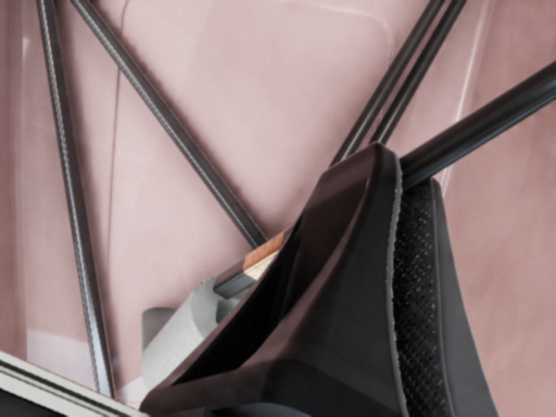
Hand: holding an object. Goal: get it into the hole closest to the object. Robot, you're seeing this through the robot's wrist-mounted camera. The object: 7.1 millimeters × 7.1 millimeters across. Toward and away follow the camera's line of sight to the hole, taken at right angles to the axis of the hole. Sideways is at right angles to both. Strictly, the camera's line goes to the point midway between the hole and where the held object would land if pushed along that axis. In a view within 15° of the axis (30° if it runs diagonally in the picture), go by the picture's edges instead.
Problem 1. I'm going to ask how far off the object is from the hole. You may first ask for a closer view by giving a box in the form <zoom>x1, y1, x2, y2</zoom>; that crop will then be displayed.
<zoom>140, 230, 300, 390</zoom>
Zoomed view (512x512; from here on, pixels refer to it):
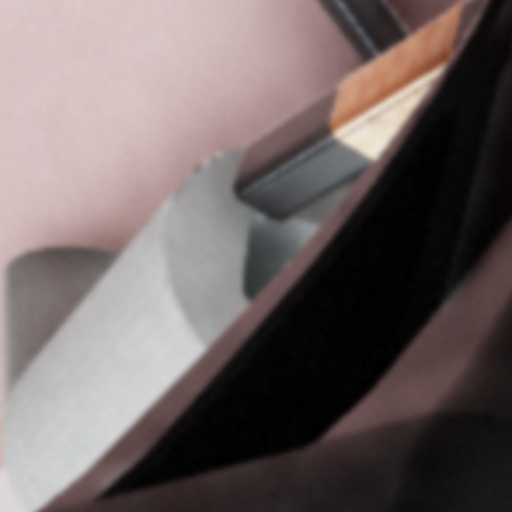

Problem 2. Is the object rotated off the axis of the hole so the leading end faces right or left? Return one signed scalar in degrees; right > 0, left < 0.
-10

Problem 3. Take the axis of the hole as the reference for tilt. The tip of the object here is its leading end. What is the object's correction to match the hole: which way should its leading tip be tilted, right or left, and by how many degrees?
Right, 10 degrees

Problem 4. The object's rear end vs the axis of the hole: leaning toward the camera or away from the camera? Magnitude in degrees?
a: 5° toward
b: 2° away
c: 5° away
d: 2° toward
d

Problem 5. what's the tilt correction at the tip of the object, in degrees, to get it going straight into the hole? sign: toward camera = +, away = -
+2°

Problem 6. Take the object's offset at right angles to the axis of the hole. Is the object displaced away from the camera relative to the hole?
Yes

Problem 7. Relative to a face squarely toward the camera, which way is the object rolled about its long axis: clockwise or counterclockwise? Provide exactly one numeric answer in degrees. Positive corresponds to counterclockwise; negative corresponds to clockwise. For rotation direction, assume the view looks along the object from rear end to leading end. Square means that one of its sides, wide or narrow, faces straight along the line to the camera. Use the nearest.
35

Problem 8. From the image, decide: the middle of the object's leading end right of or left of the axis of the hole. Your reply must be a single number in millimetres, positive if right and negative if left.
-8.3

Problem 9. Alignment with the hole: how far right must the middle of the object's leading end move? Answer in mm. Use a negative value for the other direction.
8.3
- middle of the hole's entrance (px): x=298, y=269
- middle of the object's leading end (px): x=264, y=183
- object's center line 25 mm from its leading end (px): x=407, y=94
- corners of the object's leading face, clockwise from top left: x=244, y=138, x=300, y=170, x=284, y=229, x=226, y=197
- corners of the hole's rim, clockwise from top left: x=252, y=203, x=354, y=237, x=345, y=337, x=239, y=304
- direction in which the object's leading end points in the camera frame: [-0.59, 0.42, 0.69]
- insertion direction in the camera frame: [-0.48, 0.56, 0.68]

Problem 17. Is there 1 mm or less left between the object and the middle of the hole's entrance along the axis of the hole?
yes
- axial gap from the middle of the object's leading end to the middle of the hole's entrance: 0.7 mm
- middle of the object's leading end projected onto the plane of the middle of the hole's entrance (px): x=261, y=187
